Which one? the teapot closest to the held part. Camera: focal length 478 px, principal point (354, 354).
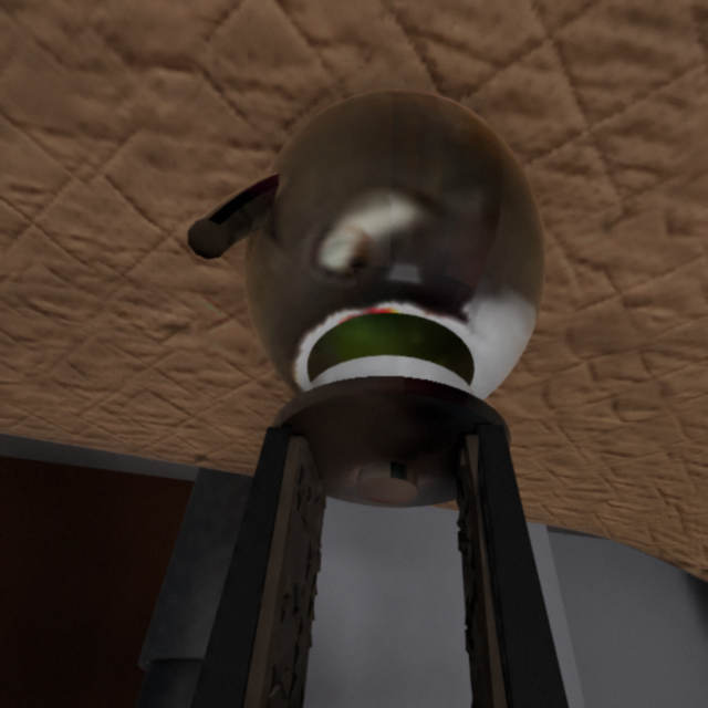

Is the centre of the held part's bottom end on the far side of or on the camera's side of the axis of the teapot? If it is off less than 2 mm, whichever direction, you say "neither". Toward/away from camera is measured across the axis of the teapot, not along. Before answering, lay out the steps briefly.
Leading end at (389, 410), teapot at (389, 374)
Gap along the axis ≈ 15.7 mm
Pushed straight in, it lands at (389, 355)
Its miss has a component of 19.3 px towards the camera
Scale that way ≈ 2.86 px/mm
Offset = 19.3 / 2.86 = 6.7 mm
=> Camera's side
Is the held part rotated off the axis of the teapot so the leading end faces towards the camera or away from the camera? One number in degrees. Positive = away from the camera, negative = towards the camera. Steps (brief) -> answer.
If it were straight, the held part would be seen about 54° from end-on
It's seen about 56° from end-on
Its rear end leans 56 - 54 = 2° away from the camera, so its leading end points towards the camera
=> -2
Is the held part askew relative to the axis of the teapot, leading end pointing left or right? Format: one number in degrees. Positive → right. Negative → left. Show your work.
Leading end at (389, 410)
10 mm back along its center line: (388, 454)
If it were straight, that would be at (388, 453)
The difference has a component of 0.4 px left
At about 5.22 px/mm, that's 0.4 / 5.22 = 0.1 mm
Its rear end leans asin(0.1 / 10) = 1° that way, so its leading end points right
=> +1
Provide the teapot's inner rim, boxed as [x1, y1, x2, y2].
[307, 312, 473, 422]
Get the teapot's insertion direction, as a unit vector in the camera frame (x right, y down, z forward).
[0.06, -0.73, 0.68]
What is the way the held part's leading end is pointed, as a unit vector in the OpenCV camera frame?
[0.07, -0.76, 0.65]
